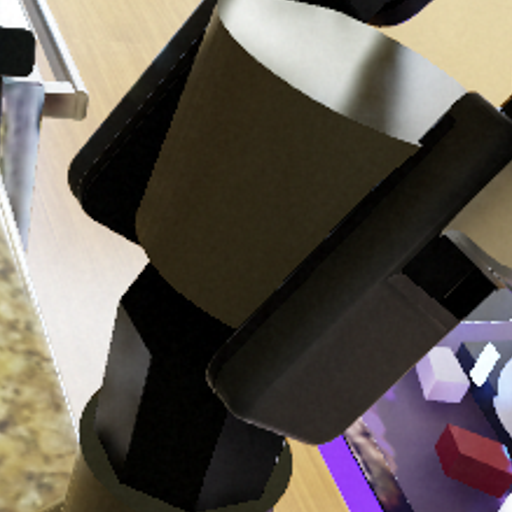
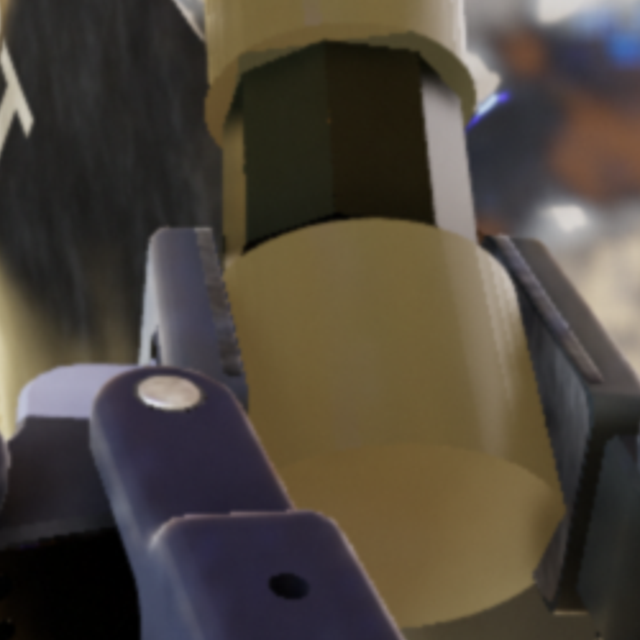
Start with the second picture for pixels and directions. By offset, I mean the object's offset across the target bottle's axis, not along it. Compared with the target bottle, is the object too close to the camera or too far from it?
Too close

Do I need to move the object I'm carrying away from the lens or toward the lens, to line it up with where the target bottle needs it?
I need to move it away from the lens.

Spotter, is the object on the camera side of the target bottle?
Yes

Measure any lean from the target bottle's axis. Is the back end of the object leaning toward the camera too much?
Yes

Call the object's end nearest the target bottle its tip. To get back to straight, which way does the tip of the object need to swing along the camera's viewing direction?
Toward the camera

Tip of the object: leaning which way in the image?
Left

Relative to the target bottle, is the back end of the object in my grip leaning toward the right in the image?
Yes
